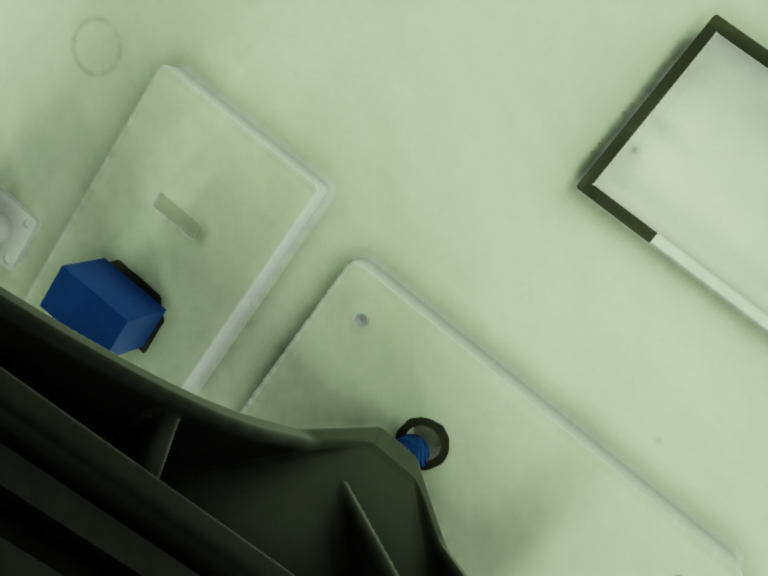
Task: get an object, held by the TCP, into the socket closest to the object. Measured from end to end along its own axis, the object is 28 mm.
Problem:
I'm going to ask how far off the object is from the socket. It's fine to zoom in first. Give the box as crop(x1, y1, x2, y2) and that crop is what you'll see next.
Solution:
crop(370, 410, 470, 510)
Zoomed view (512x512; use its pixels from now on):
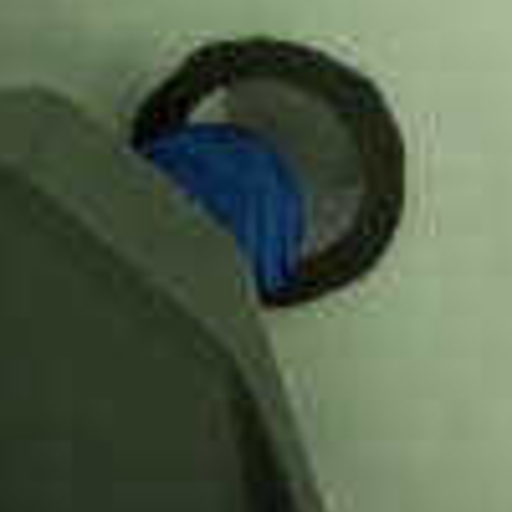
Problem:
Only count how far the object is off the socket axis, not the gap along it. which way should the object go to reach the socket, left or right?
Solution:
right
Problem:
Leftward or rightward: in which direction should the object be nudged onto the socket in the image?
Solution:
Rightward
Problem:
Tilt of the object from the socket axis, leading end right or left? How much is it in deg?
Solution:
right, 7 degrees
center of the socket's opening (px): [267, 172]
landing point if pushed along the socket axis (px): [224, 204]
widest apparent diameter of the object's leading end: 188 px
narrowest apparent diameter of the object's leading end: 169 px
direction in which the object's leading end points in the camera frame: [0.38, 0.00, 0.92]
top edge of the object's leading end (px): [223, 119]
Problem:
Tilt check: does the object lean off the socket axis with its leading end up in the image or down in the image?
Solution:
down
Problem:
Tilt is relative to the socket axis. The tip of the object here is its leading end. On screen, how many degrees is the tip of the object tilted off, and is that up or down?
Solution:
8°, down
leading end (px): [218, 212]
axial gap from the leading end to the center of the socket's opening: 1.1 mm
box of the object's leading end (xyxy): [133, 121, 305, 303]
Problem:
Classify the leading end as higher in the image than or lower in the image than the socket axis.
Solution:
lower
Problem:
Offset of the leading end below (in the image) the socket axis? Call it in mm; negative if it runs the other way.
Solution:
1.7
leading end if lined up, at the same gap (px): [262, 180]
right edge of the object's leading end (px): [306, 223]
